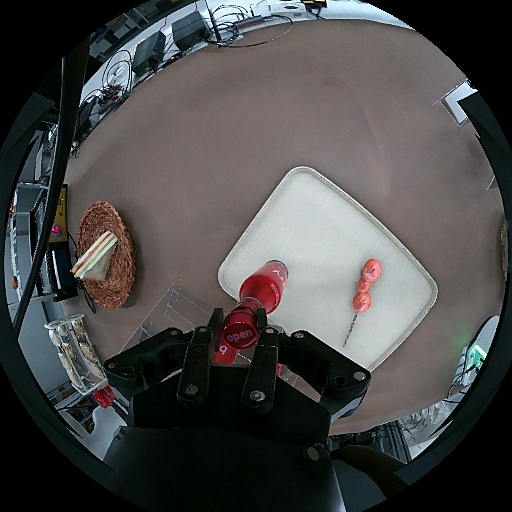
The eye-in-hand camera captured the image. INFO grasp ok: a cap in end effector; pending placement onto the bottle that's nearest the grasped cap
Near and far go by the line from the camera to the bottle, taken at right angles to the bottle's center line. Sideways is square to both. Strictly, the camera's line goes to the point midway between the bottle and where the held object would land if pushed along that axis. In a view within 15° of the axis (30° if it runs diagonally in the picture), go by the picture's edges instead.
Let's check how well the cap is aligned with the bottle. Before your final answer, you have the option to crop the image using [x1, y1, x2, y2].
[190, 290, 290, 390]
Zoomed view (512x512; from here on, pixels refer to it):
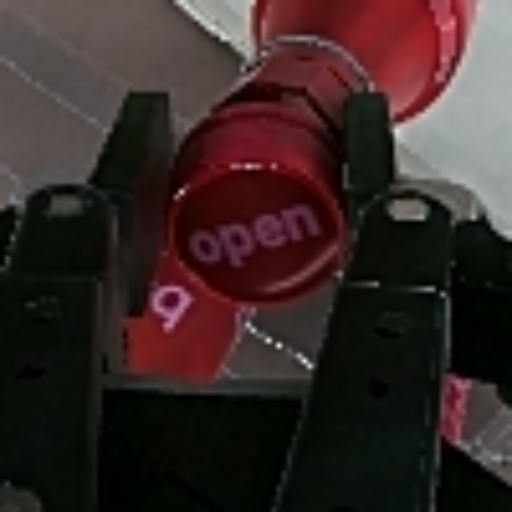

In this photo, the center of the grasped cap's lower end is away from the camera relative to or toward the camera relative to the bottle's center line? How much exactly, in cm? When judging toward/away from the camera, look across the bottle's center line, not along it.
0.47 cm away

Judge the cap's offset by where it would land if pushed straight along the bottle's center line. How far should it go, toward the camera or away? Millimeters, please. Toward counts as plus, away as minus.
+4.7 mm

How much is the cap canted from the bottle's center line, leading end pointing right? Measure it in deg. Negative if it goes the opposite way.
-14

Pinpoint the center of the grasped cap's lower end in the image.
[260, 181]

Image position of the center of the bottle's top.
[274, 145]

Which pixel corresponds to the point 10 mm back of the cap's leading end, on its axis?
[257, 213]

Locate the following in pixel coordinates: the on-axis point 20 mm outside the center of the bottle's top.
[234, 199]

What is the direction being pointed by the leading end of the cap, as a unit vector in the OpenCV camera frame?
[-0.02, -0.16, 0.99]

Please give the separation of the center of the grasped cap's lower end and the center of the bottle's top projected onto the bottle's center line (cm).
0.43

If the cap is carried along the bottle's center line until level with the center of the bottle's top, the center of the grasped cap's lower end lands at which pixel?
[268, 170]
